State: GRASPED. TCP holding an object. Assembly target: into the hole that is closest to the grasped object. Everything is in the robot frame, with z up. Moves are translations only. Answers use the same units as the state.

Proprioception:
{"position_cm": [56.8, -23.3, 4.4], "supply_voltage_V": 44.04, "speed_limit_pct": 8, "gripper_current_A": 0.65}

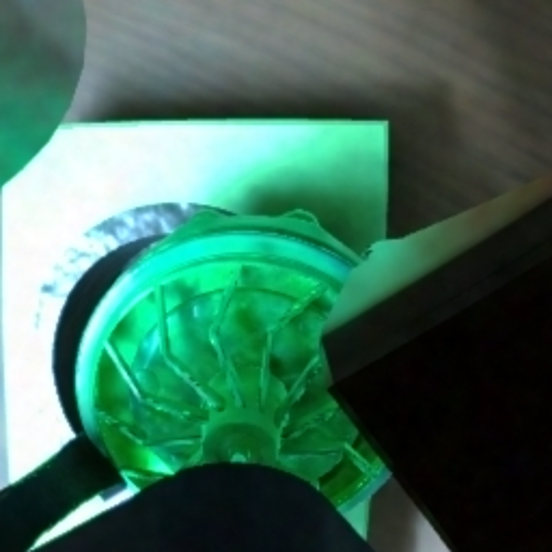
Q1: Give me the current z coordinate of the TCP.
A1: 4.4 cm
